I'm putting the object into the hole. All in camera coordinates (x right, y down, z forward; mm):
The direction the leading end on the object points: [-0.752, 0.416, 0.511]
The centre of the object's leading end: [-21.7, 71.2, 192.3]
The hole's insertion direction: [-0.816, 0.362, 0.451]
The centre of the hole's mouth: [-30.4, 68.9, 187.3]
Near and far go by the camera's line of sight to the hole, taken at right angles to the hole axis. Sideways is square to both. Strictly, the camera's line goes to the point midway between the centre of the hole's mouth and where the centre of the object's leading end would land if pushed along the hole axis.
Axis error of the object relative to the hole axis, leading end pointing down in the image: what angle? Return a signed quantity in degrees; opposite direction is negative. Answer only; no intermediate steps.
2.6
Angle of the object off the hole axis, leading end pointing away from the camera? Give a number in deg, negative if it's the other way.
5.3
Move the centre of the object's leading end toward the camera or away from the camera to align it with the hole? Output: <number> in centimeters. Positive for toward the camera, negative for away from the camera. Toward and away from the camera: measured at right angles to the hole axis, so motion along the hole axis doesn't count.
0.91
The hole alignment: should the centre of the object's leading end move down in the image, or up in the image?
Up
